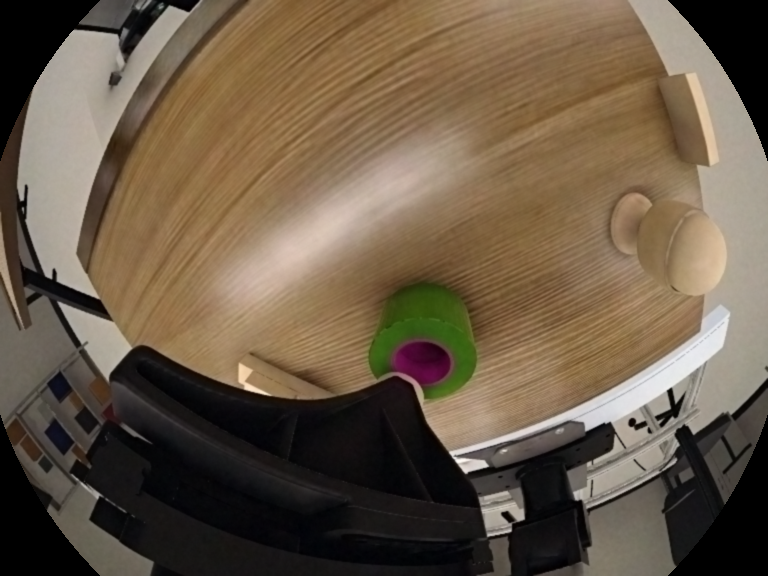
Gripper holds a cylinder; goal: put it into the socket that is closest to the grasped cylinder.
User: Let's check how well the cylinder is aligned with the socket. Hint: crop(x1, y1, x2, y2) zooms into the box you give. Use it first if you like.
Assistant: crop(300, 280, 480, 460)
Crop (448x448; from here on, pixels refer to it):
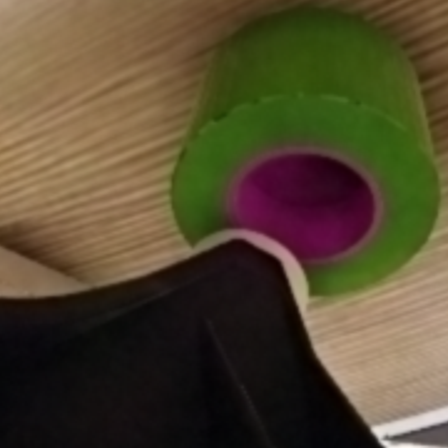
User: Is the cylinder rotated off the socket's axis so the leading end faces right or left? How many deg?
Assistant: 11.0° right
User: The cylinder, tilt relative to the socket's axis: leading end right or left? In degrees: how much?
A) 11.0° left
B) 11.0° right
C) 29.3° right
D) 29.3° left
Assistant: B
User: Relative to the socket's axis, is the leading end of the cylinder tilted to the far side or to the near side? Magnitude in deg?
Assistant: 15.7° to the far side
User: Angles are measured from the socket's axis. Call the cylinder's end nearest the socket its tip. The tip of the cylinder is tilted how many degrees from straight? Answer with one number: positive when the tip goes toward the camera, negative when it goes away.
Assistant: -15.7°
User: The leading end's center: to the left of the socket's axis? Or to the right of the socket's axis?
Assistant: Left
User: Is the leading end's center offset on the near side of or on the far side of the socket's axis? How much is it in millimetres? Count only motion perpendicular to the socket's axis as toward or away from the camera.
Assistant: 18.2 mm to the far side
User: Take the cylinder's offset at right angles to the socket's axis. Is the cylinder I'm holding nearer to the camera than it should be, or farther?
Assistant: It's farther than it should be.
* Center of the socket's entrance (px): [304, 209]
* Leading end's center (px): [246, 285]
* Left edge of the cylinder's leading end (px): [185, 271]
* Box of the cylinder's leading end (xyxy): [186, 228, 308, 337]
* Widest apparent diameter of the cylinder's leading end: 128 px
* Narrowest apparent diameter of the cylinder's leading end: 103 px
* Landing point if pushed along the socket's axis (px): [249, 262]
